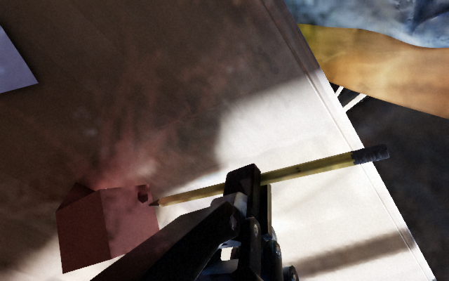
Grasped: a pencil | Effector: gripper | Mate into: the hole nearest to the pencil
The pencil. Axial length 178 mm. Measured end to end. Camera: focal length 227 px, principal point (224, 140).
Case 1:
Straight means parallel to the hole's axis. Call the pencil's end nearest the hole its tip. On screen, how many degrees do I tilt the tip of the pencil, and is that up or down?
6°, down
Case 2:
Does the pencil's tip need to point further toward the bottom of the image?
Yes
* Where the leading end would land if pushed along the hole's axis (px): (148, 205)
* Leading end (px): (149, 205)
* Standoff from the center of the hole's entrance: 2 mm
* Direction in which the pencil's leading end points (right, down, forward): [-0.81, 0.29, 0.51]
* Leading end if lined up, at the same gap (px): (144, 196)
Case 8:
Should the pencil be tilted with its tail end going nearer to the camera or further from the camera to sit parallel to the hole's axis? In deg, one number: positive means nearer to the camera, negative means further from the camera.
-7
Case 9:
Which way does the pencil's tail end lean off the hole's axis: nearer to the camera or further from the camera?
Nearer
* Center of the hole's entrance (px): (142, 196)
